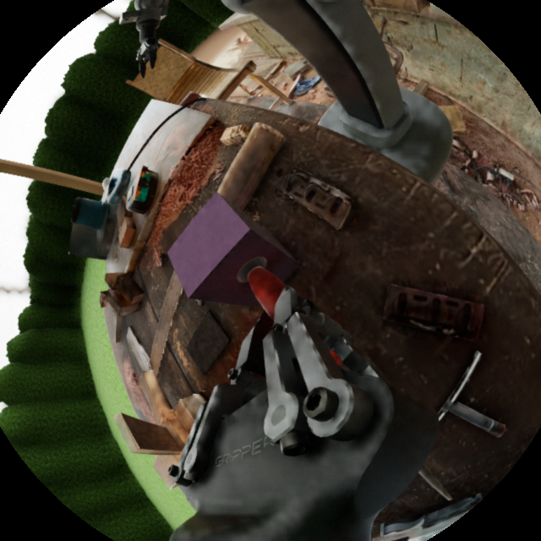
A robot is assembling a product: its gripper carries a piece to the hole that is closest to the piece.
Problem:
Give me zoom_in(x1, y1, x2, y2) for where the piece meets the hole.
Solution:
zoom_in(200, 220, 300, 320)
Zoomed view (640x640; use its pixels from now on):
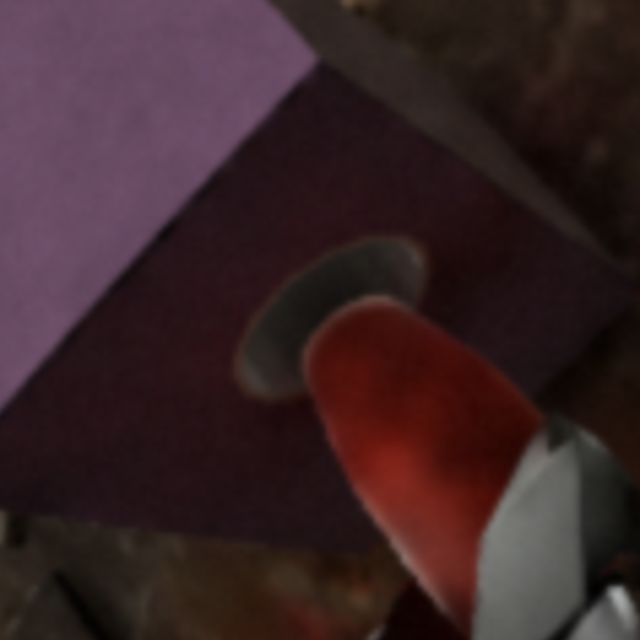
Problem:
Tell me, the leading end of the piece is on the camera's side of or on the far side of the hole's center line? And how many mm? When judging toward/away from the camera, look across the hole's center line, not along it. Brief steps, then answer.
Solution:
Leading end at [352, 340], hole at [334, 321]
Gap along the axis ≈ 0.5 mm
Pushed straight in, it lands at [350, 337]
Its miss has a component of 21.9 px away from the camera
Scale that way ≈ 4.21 px/mm
Offset = 21.9 / 4.21 = 5.2 mm
=> far side, 5.2 mm
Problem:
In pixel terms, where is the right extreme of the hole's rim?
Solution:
[420, 255]
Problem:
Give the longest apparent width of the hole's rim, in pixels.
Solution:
212 px
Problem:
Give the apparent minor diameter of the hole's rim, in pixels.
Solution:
105 px
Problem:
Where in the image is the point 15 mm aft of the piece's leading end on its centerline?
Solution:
[424, 428]
